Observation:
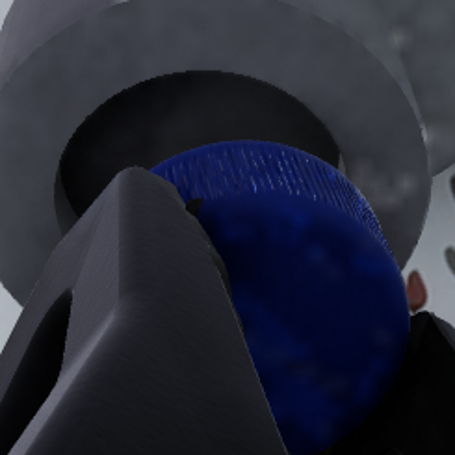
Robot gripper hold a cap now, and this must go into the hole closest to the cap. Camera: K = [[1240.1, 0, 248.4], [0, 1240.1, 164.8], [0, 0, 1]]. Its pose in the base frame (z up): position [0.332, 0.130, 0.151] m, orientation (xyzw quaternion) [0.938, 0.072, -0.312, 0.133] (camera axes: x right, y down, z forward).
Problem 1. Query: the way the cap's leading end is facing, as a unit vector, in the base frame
[-0.72, 0.11, -0.69]
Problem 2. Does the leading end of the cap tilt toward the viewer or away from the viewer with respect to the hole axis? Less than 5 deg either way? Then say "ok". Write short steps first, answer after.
Leading end at (236, 279)
10 mm back along its center line: (252, 332)
If it were straight, that would be at (241, 345)
The difference has a component of 11.3 px toward the viewer
At about 8.36 px/mm, that's 11.3 / 8.36 = 1.4 mm
Its rear end leans asin(1.4 / 10) = 8° that way, so its leading end points away from the viewer
Answer: Away
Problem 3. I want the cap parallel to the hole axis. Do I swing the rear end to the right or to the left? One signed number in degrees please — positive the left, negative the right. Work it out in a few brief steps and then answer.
Leading end at (236, 279)
10 mm back along its center line: (252, 332)
If it were straight, that would be at (241, 345)
The difference has a component of 11.1 px to the right
At about 10.82 px/mm, that's 11.1 / 10.82 = 1.0 mm
Its rear end leans asin(1.0 / 10) = 6° that way, so its leading end points to the left
Answer: 6
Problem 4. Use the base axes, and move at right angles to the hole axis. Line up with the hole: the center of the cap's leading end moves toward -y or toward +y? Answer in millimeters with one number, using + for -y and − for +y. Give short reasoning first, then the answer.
Move to the right ≈ -3.1 mm, along [0.76, 0.10, -0.64]
Move away from the viewer ≈ 0.2 mm, along [-0.09, -0.96, -0.26]
y: -3.1 × 0.1 + 0.2 × -0.96 = -0.5 mm
Answer: 0.5
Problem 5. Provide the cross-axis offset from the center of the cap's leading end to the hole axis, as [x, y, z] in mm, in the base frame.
[-2.4, -0.5, 1.9]
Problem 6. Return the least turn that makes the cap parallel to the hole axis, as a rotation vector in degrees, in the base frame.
[5, -5, -6]
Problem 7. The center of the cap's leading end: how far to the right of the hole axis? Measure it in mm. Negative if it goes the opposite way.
3.1
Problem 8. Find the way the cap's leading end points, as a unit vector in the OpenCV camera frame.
[-0.15, -0.40, 0.90]
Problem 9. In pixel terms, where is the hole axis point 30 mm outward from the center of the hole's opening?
(209, 387)
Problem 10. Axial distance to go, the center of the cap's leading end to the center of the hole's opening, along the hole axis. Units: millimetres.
14.8 mm
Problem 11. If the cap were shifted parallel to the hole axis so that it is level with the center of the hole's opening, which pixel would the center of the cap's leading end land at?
(230, 197)
